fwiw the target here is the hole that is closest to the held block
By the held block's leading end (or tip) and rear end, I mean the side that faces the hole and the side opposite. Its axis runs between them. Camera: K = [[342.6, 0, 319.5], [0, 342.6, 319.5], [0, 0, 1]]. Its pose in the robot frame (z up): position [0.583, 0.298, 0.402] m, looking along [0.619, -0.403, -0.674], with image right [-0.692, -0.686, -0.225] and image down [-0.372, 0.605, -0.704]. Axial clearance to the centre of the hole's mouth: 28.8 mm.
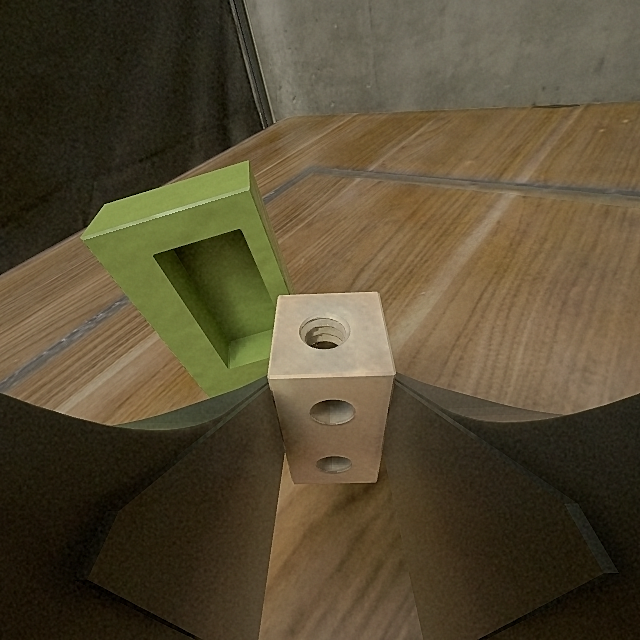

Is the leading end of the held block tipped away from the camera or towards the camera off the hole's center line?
towards

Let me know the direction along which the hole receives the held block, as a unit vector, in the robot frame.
[0.81, -0.58, 0.00]

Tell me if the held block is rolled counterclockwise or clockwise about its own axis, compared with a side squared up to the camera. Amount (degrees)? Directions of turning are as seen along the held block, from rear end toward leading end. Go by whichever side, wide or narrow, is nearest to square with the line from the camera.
clockwise, 0.3°

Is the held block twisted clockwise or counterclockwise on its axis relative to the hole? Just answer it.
clockwise

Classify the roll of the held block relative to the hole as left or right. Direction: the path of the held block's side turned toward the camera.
right

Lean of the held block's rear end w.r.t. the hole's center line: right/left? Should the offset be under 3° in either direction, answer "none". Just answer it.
left

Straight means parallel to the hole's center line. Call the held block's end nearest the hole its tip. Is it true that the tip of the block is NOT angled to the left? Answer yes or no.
yes

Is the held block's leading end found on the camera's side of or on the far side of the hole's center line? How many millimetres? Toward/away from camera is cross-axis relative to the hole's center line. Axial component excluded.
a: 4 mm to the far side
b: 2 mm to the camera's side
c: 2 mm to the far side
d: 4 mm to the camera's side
a

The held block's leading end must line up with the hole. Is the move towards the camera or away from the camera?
towards

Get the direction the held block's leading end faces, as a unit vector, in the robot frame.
[0.71, -0.70, -0.01]

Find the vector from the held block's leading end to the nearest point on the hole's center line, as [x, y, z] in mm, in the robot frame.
[18.3, 25.7, 11.3]

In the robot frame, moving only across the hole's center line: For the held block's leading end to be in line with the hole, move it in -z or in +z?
+z
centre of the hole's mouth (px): [233, 310]
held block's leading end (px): [330, 360]
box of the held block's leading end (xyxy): [277, 290, 379, 409]
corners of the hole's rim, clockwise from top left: [151, 254], [240, 228], [293, 350], [228, 369]
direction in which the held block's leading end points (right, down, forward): [-0.01, -0.68, 0.73]
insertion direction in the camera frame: [-0.17, -0.65, 0.74]
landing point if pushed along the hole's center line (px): [317, 308]
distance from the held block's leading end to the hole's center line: 33 mm
